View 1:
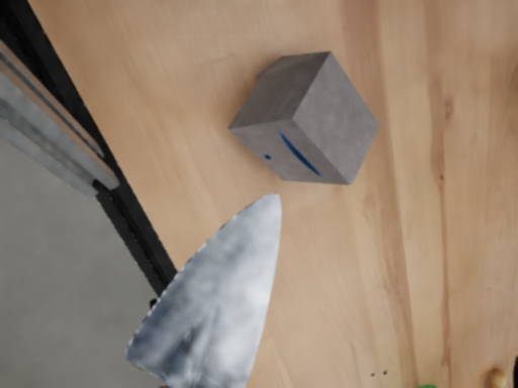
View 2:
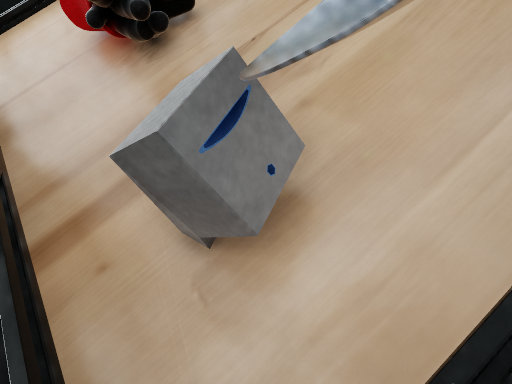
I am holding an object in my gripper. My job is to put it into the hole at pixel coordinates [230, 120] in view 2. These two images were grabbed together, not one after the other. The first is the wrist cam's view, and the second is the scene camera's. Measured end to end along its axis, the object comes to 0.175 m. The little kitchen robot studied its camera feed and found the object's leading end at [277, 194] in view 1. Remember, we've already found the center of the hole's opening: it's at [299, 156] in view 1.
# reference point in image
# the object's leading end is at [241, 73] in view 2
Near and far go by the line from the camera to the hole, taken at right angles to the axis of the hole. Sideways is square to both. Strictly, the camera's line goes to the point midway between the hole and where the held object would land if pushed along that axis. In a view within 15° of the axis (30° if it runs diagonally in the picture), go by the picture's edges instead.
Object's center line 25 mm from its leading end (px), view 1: [247, 249]
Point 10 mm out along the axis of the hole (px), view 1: [290, 172]
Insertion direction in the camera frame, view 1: [0.47, -0.84, 0.27]
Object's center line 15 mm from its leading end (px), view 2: [283, 48]
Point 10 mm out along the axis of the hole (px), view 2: [249, 112]
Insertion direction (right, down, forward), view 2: [-0.68, 0.11, 0.72]
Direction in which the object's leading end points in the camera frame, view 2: [-0.65, 0.12, 0.75]
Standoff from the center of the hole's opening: 29 mm
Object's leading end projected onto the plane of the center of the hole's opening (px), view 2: [182, 107]
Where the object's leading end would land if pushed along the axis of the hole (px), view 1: [308, 138]
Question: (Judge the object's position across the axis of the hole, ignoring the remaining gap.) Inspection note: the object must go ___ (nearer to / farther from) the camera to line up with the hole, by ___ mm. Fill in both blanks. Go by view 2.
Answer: Farther from, 16 mm
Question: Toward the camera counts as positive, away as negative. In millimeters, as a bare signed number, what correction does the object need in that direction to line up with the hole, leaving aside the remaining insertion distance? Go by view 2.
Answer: -16
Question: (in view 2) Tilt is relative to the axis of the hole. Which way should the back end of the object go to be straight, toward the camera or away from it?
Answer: Away from the camera, by 2°.
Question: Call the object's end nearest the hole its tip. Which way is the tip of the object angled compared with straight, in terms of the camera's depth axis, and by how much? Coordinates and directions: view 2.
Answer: Away from the camera, 2°
